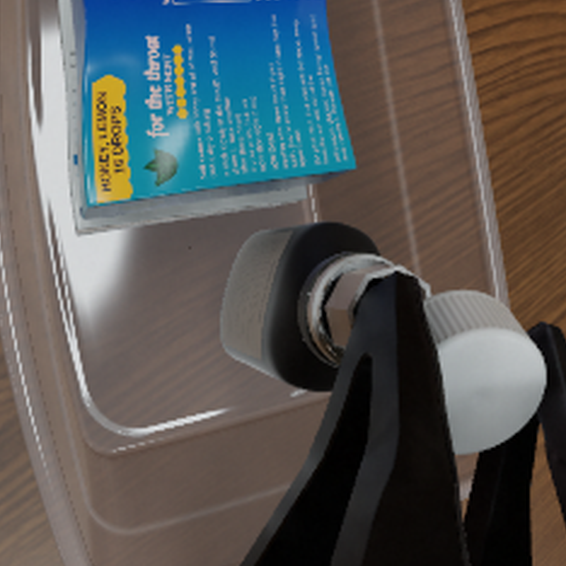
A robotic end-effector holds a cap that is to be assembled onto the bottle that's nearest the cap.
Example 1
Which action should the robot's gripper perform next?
Tilt the cap's tail end 26.2 degrees toward the top of the picture and 9.9 degrees to the far side, pivoting on its leading end. Shift the cap 6.1 mm toward the top of the picture and 1.7 mm to the near side. Then slide it straight on.
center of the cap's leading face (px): (451, 354)
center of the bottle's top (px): (393, 316)
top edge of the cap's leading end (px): (475, 290)
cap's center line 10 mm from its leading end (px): (467, 380)
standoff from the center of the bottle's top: 23.5 mm
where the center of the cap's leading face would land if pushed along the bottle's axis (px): (395, 343)
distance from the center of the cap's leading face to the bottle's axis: 6.3 mm
